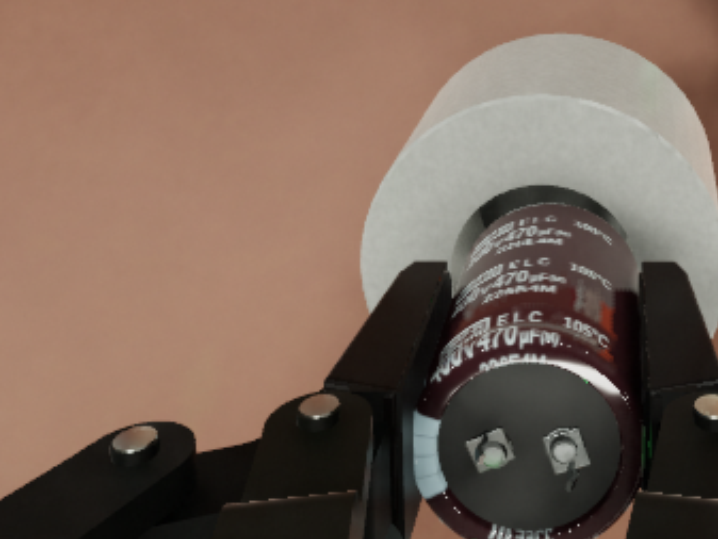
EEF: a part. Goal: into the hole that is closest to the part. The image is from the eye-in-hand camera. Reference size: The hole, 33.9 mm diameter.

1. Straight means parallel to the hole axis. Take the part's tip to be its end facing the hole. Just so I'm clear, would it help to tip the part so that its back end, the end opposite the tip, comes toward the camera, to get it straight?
No
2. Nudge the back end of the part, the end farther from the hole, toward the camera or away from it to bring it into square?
Away from it
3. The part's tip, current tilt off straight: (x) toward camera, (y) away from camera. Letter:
y
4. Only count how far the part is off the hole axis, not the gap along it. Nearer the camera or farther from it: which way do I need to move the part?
Farther from it.
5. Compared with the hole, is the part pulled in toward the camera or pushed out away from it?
Pulled in
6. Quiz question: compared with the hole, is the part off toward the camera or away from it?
Toward it
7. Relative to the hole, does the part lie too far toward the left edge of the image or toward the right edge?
It lies too far toward the right edge.
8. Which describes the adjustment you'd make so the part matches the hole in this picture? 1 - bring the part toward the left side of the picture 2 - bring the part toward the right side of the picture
1
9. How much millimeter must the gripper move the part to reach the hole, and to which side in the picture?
1.9 mm to the left
